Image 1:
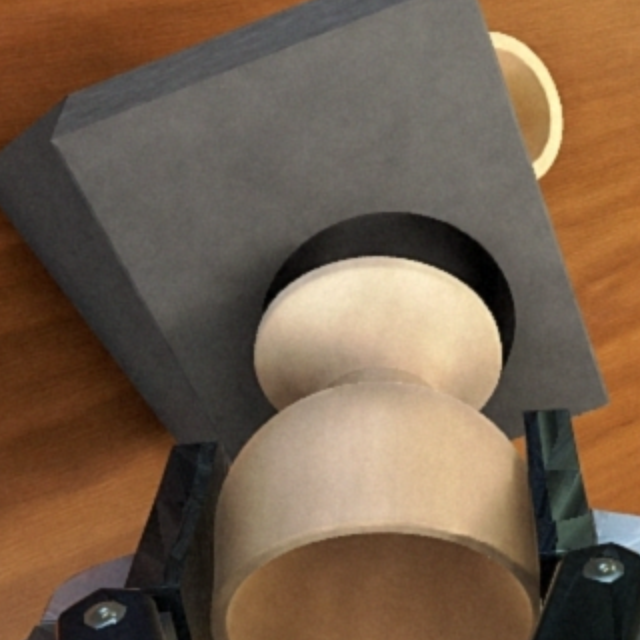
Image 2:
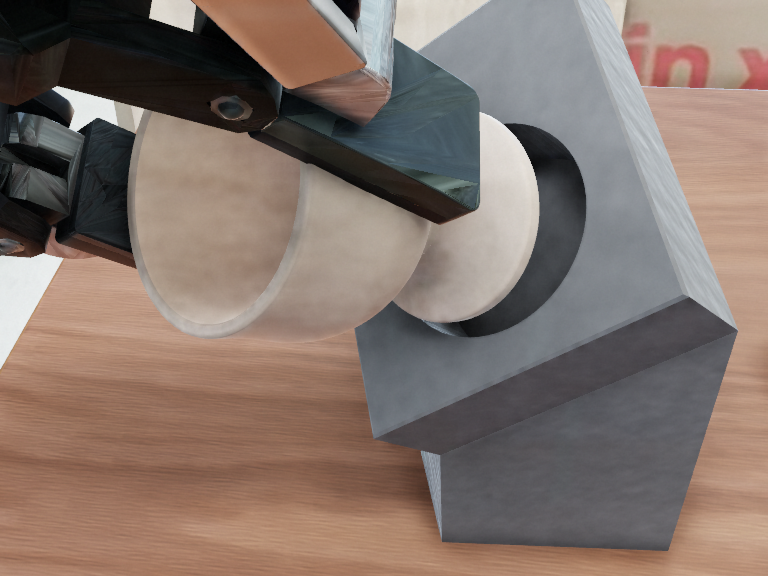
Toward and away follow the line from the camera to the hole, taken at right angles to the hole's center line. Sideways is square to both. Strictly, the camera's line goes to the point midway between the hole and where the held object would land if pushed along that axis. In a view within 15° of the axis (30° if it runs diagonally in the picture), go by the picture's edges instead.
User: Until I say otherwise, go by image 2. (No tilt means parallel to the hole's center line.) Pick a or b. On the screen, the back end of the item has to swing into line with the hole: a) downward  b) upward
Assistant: b

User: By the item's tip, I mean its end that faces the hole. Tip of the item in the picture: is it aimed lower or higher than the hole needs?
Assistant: higher

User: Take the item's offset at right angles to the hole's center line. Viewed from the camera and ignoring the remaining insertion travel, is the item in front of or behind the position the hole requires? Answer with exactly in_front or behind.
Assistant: behind
